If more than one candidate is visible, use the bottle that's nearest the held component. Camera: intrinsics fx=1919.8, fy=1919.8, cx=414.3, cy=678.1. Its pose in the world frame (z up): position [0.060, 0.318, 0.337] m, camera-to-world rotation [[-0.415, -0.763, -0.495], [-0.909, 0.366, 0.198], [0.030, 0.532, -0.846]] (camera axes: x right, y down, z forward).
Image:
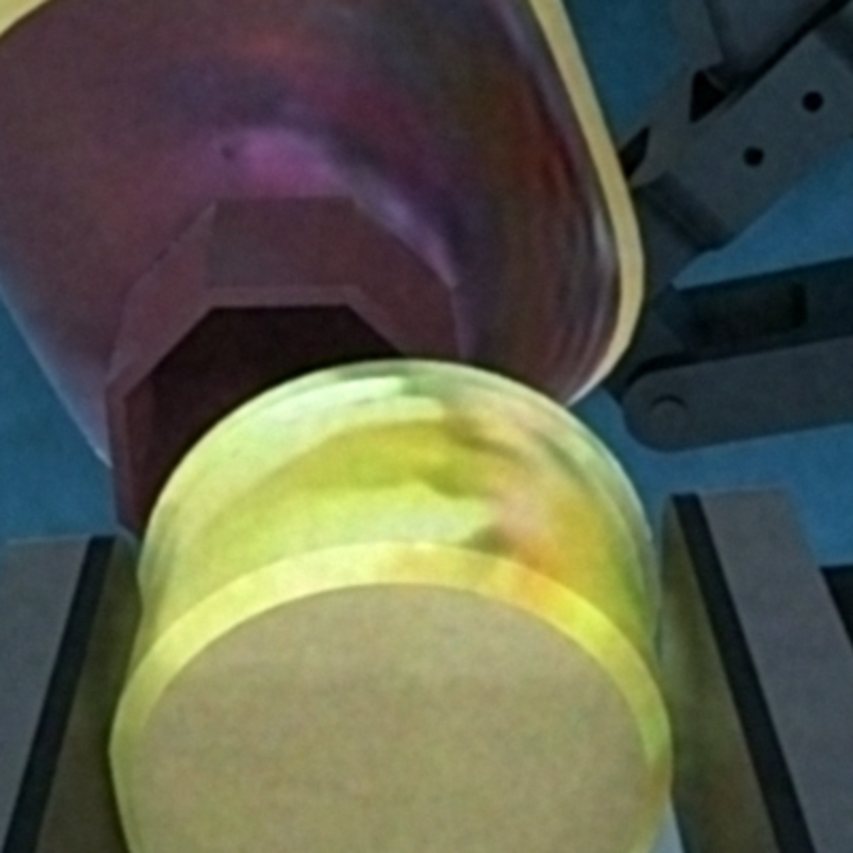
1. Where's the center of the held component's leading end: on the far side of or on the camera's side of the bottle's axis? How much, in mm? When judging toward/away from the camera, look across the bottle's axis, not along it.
0 mm
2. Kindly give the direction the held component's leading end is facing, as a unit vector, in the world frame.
[0.01, -0.02, -1.00]
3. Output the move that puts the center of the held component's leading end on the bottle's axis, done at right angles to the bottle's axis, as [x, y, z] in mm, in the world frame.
[3.6, 6.8, 0.0]
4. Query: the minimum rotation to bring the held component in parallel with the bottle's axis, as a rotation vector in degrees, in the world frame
[1, 0, 0]
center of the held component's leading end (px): [398, 589]
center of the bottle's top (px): [287, 455]
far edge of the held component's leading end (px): [392, 794]
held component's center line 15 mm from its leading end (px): [399, 718]
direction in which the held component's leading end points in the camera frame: [-0.01, -0.55, 0.84]
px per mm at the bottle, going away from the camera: 12.4
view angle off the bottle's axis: 26°
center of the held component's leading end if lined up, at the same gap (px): [279, 584]
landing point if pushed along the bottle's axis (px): [392, 459]
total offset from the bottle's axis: 8 mm
